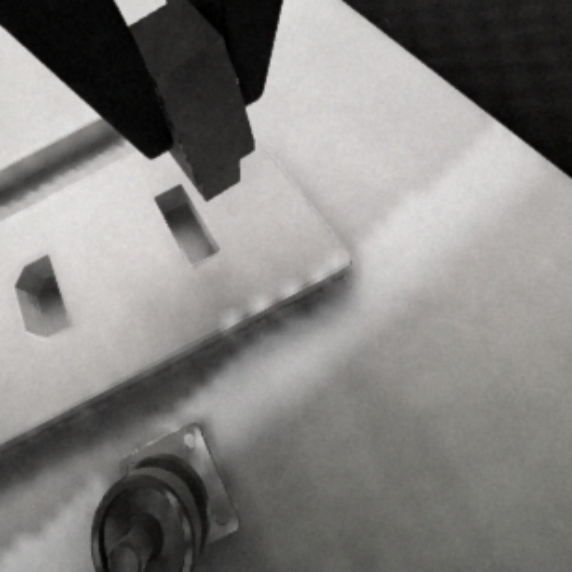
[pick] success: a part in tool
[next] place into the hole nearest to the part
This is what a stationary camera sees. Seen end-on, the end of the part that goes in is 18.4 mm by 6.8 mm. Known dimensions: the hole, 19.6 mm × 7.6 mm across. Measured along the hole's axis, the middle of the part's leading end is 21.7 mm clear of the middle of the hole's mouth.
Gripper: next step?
Roll the part 5° clockwise, as seen from its tail end. Move the part 5 mm left and 2 mm toward the camera. Then guide it straight in.
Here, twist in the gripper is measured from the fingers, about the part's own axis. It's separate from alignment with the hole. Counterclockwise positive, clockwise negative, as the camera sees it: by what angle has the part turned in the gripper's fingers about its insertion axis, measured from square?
2°
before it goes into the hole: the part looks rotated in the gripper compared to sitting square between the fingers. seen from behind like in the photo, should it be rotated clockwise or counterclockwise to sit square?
clockwise
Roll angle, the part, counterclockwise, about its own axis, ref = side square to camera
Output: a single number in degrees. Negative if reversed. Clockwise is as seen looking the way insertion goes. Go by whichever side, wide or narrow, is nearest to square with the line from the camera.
22
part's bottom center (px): (194,154)
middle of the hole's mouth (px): (185,222)
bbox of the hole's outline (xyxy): [153, 183, 220, 267]
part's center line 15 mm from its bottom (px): (181,97)
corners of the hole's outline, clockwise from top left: (153,197), (181,183), (220,250), (189,267)
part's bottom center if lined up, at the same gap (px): (167,173)
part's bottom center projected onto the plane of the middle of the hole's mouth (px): (205,207)
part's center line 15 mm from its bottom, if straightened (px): (180,95)
